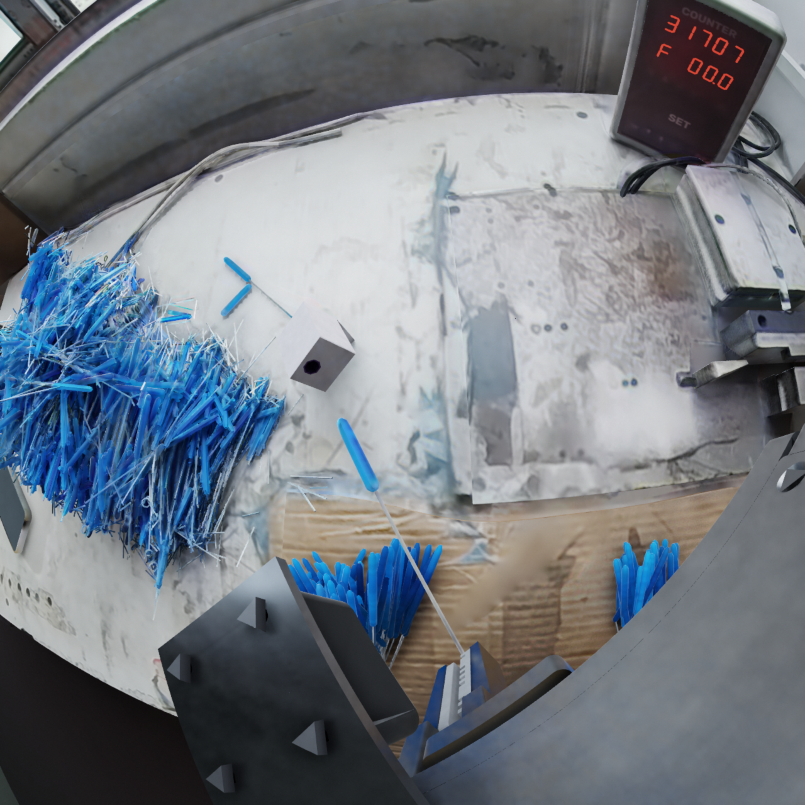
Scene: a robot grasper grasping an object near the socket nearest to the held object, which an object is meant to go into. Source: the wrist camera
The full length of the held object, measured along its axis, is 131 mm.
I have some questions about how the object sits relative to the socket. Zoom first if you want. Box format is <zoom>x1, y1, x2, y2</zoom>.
<zoom>260, 320, 400, 460</zoom>
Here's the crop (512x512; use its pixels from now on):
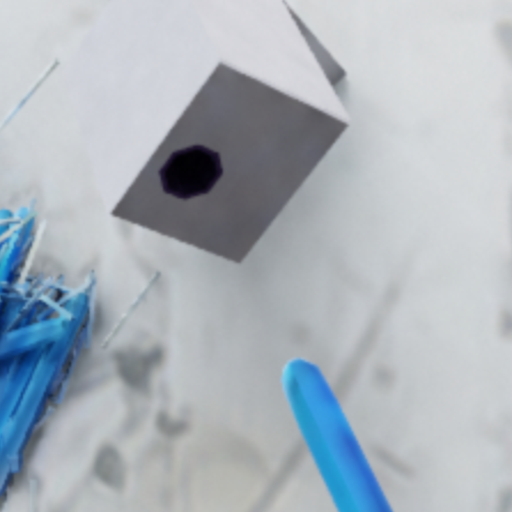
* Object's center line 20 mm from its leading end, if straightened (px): (343, 474)
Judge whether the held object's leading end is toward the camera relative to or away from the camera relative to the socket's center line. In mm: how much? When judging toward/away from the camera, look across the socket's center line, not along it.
Away, 4.6 mm
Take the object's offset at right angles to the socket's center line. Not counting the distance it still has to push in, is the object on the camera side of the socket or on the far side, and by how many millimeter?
On the far side, 4.6 mm.
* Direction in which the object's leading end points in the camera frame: [-0.42, -0.65, 0.63]
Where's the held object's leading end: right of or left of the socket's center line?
Right
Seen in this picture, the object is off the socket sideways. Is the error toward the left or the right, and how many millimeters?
Toward the right, 2.7 mm
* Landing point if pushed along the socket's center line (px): (216, 186)
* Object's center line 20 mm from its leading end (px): (346, 473)
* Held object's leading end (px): (294, 365)
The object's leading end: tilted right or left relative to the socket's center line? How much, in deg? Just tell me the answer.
Left, 1.0°
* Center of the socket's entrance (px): (191, 172)
